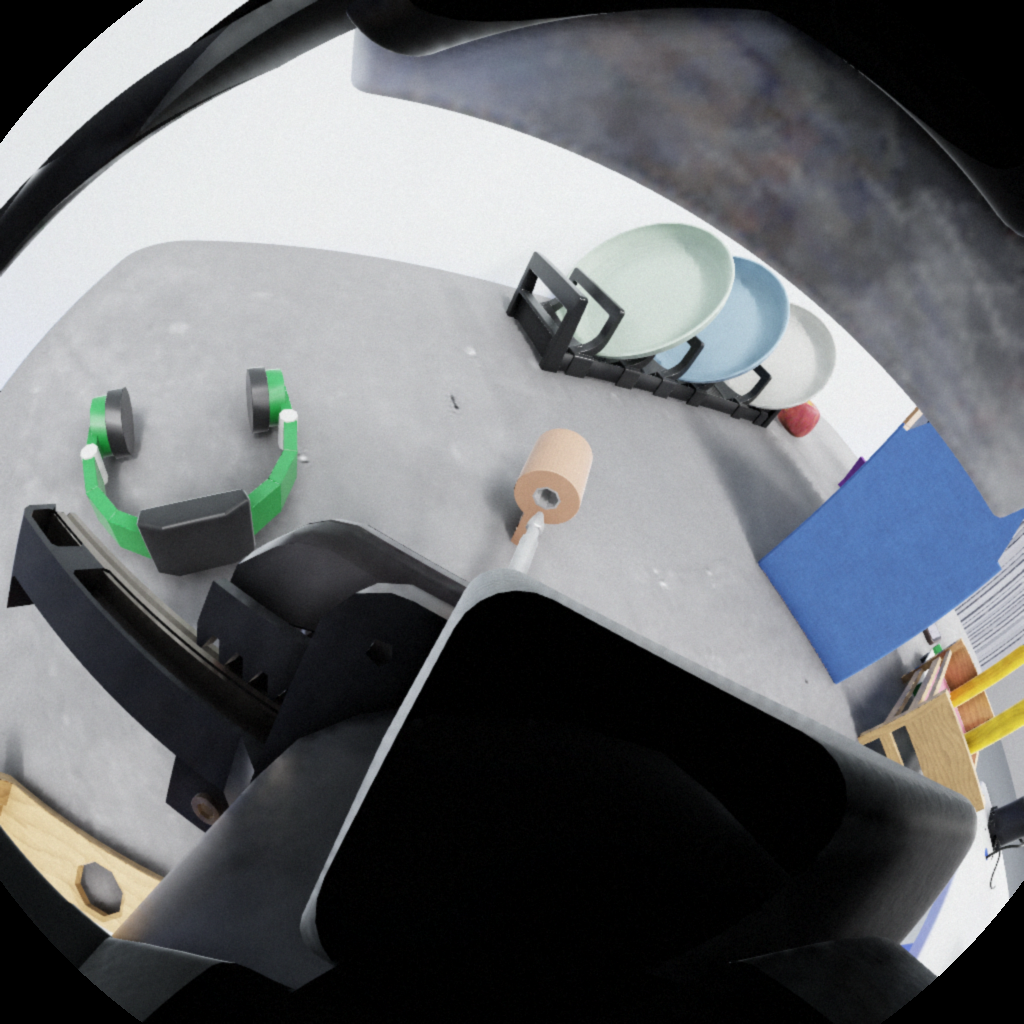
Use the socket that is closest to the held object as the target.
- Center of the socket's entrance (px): [546, 498]
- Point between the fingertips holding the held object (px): [476, 670]
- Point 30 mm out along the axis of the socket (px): [529, 542]
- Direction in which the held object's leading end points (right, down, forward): [0.30, -0.62, 0.72]
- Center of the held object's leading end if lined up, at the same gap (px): [539, 517]
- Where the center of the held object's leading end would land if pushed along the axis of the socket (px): [547, 494]
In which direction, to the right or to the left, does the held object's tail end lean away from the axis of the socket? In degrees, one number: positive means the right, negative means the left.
0
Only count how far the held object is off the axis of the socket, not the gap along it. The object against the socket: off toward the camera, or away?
toward the camera
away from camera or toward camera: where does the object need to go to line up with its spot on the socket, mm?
away from camera, 2 mm
